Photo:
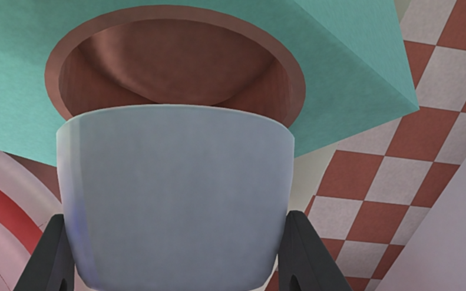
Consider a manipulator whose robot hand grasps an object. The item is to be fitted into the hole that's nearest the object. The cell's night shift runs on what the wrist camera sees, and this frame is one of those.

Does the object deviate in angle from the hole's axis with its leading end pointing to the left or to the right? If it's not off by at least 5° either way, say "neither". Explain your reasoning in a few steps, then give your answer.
Leading end at (176, 139)
30 mm back along its center line: (175, 249)
If it were straight, that would be at (175, 246)
The difference has a component of 0.3 px to the right
At about 3.88 px/mm, that's 0.3 / 3.88 = 0.1 mm
Its rear end leans asin(0.1 / 30) = 0° that way
Final answer: neither

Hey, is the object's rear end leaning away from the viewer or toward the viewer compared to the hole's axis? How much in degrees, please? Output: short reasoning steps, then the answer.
If it were straight, the object would be seen about 62° from end-on
It's seen about 78° from end-on
Its rear end leans 78 - 62 = 16° away from the viewer, so its leading end points toward the viewer
Final answer: 16° away
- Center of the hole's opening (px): (176, 111)
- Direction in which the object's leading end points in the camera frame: [0.01, -1.00, 0.09]
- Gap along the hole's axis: 9.4 mm
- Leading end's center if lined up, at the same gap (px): (175, 140)
